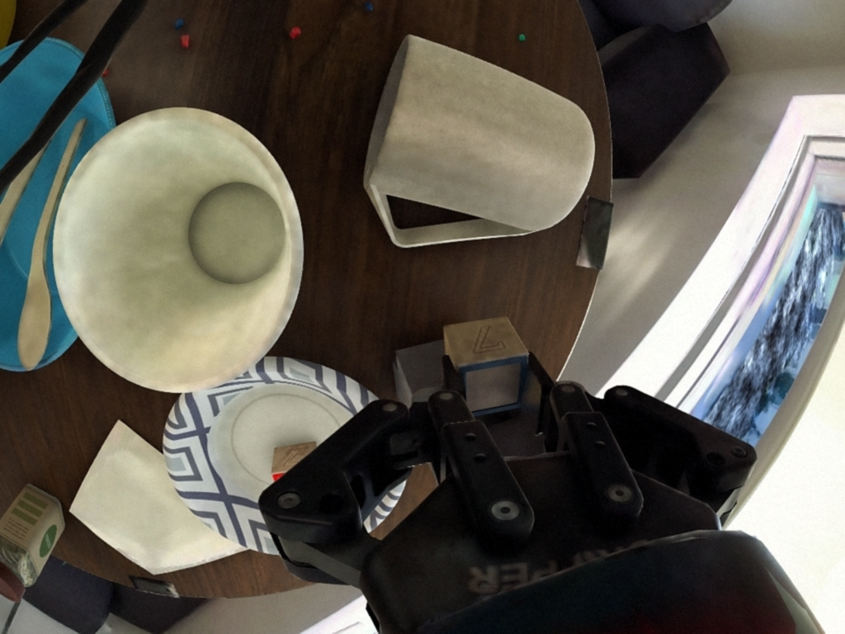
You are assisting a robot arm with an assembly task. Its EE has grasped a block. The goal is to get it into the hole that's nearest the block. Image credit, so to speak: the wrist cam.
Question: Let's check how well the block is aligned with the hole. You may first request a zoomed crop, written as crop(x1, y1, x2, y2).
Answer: crop(350, 260, 560, 470)
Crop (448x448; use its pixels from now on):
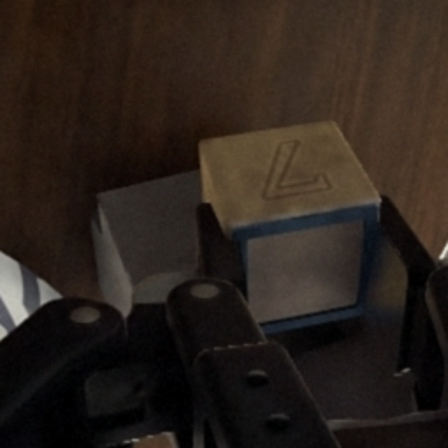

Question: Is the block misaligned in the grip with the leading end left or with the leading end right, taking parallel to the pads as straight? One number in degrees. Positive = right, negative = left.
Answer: 3

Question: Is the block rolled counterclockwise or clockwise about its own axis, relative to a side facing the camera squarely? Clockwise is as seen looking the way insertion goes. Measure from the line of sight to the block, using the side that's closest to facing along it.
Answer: Counterclockwise

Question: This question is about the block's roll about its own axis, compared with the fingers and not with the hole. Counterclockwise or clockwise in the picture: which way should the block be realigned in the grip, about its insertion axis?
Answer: clockwise

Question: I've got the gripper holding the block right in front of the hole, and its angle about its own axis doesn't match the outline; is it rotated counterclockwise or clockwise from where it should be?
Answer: It's rotated 8° clockwise from where it should be.

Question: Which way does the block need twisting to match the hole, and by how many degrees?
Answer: Counterclockwise, 8°

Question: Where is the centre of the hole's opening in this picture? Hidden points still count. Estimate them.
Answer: (270, 302)

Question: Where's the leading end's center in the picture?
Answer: (285, 281)

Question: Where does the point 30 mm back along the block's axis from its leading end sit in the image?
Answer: (287, 168)

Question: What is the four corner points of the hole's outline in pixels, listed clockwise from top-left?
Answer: (179, 274), (306, 239), (368, 331), (225, 376)

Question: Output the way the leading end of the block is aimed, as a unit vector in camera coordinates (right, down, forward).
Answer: [0.08, 0.85, 0.52]

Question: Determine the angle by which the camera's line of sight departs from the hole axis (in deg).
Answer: 44°

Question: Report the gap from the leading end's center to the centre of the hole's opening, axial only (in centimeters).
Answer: 0.71 cm

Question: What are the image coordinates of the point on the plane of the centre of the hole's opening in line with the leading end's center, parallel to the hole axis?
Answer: (284, 304)
